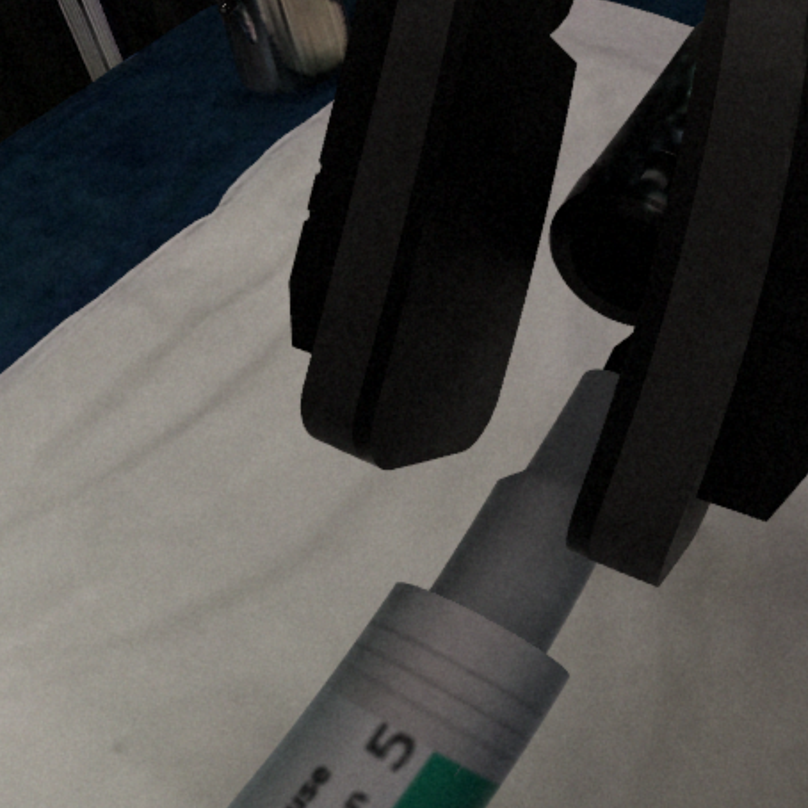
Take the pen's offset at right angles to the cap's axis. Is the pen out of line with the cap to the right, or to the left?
right
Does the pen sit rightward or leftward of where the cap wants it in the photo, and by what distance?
Rightward, 4 mm
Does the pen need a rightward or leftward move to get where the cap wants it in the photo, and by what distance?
Leftward, 4 mm
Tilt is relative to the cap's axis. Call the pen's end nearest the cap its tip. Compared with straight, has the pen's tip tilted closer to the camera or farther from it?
Closer to the camera.
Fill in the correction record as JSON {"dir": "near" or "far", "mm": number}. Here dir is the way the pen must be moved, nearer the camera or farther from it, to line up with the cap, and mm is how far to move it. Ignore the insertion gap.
{"dir": "near", "mm": 7}
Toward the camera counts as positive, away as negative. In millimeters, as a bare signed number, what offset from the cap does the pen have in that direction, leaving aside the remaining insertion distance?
-7
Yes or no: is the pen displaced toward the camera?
No
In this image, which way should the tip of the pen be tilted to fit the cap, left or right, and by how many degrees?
Right, 3 degrees
